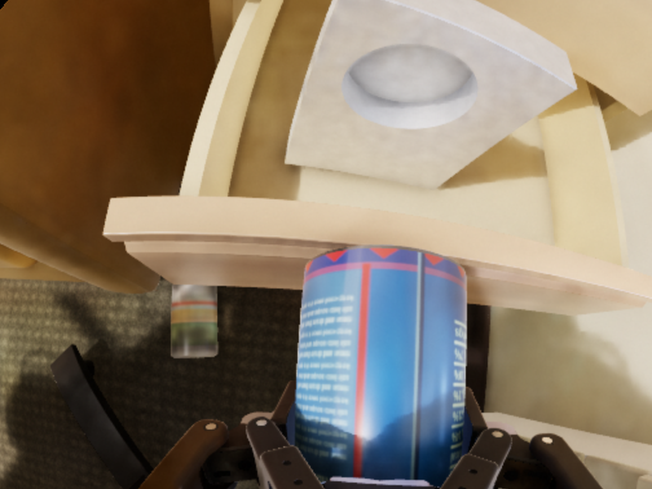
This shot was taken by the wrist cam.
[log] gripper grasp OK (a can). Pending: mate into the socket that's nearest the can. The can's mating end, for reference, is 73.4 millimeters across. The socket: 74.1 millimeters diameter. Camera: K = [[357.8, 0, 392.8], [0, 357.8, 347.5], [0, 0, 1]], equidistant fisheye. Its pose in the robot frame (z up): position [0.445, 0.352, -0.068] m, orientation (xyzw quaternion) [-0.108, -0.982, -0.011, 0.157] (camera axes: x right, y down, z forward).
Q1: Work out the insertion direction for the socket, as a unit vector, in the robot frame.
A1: [-0.25, -0.97, 0.00]
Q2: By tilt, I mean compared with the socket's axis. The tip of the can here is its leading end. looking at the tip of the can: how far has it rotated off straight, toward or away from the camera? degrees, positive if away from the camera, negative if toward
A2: +5°
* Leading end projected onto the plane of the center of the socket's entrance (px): [392, 95]
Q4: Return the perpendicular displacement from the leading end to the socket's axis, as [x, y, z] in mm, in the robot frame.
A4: [-7.8, 2.0, 6.6]
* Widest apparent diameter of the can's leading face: 160 px
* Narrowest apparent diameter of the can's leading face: 50 px
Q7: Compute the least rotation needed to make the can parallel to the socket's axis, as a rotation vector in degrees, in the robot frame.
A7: [-4, 1, 2]
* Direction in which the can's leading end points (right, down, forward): [0.04, -0.99, 0.10]
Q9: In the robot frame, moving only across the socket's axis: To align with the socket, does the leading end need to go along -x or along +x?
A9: -x
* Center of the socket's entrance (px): [409, 91]
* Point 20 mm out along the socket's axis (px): [409, 118]
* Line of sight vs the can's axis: 72 deg
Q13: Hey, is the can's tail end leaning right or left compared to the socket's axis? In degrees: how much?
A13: Left, 1 deg
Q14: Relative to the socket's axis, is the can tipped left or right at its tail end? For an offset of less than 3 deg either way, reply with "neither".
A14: neither
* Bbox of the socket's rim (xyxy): [341, 43, 477, 128]
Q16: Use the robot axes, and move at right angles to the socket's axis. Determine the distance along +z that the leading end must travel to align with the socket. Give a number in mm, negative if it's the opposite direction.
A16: 6.6
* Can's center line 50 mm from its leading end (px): [380, 383]
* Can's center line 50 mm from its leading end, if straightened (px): [382, 383]
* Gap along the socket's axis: 105.7 mm
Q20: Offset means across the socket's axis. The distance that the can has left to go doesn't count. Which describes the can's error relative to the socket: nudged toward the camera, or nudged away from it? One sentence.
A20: It's nudged away from the camera.
